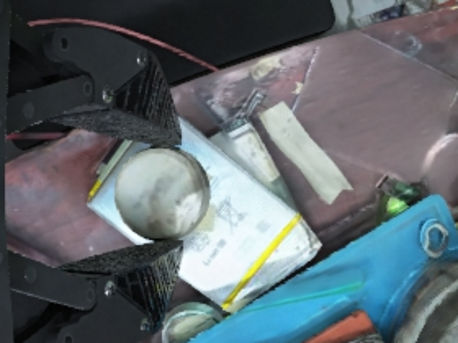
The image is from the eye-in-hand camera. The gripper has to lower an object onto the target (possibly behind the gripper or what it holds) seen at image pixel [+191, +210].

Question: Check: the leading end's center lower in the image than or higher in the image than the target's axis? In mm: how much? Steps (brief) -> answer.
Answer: Leading end at (164, 193), target at (191, 210)
Gap along the axis ≈ 24.5 mm
Pushed straight on, it lands at (170, 182)
Its miss has a component of 29.8 px up in the image
Scale that way ≈ 1.93 px/mm
Offset = 29.8 / 1.93 = 15.4 mm
Final answer: higher, 15.4 mm
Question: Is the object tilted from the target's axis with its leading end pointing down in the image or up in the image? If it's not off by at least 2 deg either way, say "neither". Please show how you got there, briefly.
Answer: Leading end at (164, 193)
20 mm back along its center line: (158, 193)
If it were straight, that would be at (158, 204)
The difference has a component of 11.0 px up in the image
At about 2.39 px/mm, that's 11.0 / 2.39 = 4.6 mm
Its tail end leans asin(4.6 / 20) = 13° that way, so its leading end points down in the image
Final answer: down
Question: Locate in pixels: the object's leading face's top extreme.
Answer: (162, 146)
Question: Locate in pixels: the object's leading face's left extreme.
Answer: (119, 196)
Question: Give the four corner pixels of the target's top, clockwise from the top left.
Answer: (163, 101), (301, 216), (221, 307), (84, 205)
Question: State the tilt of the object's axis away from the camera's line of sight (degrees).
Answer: 7 deg
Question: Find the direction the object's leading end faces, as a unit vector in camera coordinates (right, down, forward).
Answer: [-0.25, -0.05, 0.97]
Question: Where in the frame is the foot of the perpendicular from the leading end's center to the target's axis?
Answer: (187, 224)
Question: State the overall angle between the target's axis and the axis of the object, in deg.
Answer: 13 deg
